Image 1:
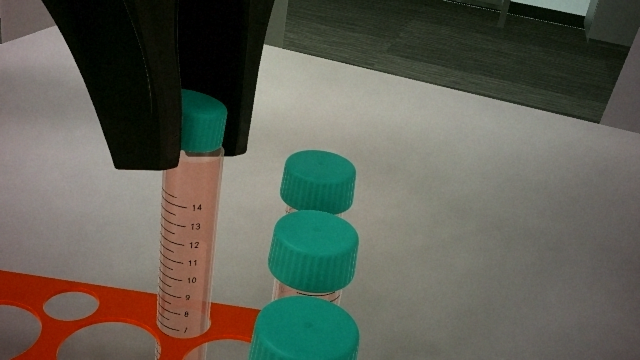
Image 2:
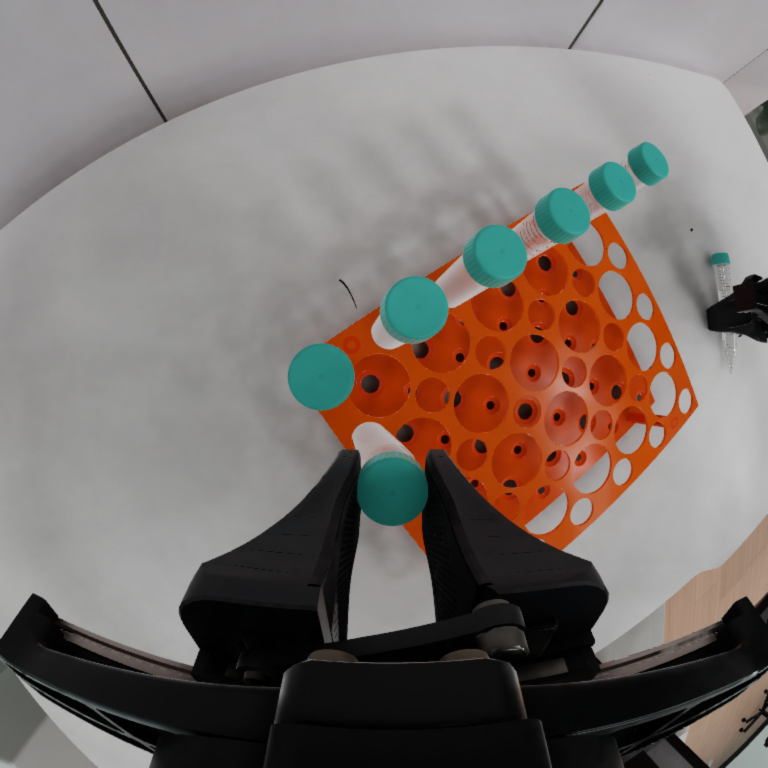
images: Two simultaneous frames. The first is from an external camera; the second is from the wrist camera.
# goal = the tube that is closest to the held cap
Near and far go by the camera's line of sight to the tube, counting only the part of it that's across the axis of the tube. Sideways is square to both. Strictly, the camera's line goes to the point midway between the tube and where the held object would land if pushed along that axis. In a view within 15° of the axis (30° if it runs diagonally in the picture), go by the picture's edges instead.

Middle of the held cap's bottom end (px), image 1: (184, 136)
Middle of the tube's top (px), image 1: (194, 148)
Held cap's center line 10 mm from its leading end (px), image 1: (191, 103)
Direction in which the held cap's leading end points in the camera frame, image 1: [-0.26, 0.89, 0.38]
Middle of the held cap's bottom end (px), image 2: (391, 485)
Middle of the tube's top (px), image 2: (390, 470)
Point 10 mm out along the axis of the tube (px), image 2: (395, 478)
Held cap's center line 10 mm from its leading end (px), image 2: (392, 492)
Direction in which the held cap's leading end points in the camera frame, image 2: [0.00, 0.04, 1.00]
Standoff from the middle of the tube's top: 2 mm
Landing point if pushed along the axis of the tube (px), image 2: (390, 482)
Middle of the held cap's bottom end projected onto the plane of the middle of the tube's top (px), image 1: (184, 143)

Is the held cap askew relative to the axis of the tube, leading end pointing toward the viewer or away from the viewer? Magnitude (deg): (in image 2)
Away, 6.2°

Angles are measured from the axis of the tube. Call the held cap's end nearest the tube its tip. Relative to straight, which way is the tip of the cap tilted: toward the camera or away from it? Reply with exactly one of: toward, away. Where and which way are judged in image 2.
away

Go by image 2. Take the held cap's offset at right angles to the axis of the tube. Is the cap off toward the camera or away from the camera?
away from the camera

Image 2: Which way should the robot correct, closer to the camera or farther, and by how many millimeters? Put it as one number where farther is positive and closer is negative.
-4 mm

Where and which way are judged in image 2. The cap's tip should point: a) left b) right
a

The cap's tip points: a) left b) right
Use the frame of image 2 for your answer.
b

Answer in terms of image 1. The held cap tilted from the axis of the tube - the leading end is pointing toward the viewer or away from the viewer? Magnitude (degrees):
Toward, 2.5°
